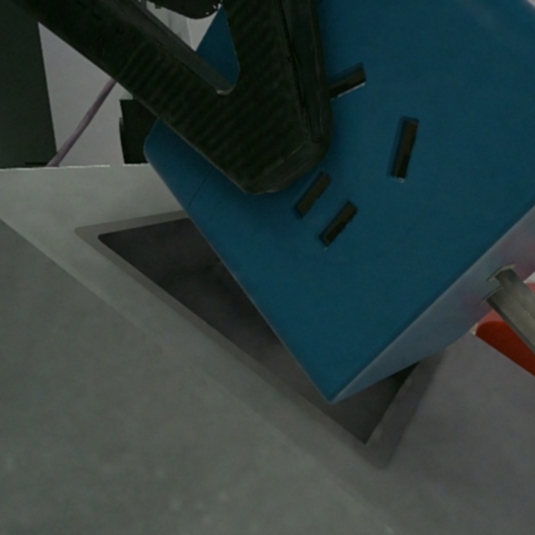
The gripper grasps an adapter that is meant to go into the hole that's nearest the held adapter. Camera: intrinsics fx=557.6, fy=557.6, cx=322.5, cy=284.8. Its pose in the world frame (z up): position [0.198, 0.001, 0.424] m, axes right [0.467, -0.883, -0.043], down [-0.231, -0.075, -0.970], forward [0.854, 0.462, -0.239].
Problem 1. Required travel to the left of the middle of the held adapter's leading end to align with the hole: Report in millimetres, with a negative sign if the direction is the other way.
-0.5
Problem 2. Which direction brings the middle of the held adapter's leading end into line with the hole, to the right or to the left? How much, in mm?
right, 0.5 mm
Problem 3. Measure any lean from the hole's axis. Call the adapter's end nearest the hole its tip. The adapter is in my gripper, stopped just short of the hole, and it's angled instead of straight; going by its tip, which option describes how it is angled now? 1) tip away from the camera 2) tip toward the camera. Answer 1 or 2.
1
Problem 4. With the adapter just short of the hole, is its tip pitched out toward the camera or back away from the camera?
Back away from the camera
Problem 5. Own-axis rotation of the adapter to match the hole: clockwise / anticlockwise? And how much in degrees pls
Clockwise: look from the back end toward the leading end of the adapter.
anticlockwise, 13°
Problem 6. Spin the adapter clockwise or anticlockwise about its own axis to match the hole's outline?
anticlockwise
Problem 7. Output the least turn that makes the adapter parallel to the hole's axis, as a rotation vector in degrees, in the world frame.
[-10, 2, 2]
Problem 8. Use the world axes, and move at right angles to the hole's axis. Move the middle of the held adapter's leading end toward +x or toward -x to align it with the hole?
+x
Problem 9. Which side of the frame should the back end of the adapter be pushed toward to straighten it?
Left
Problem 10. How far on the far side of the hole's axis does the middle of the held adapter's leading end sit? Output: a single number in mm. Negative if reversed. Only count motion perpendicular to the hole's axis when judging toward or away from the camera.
-3.6
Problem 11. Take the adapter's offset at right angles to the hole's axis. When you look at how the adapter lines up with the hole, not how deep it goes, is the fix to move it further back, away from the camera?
Yes
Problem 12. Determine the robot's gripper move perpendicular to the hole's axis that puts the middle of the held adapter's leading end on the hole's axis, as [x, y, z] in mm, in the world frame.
[3.6, 0.7, 0.1]
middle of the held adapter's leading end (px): (313,263)
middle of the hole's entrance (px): (298,293)
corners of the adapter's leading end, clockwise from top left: (138,158), (308,178), (451,345), (323,410)
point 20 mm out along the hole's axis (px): (342,219)
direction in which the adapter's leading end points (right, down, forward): [-0.59, 0.67, 0.46]
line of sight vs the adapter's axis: 64°
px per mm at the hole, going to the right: 4.4
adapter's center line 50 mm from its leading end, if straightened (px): (445,37)
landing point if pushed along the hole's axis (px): (293,298)
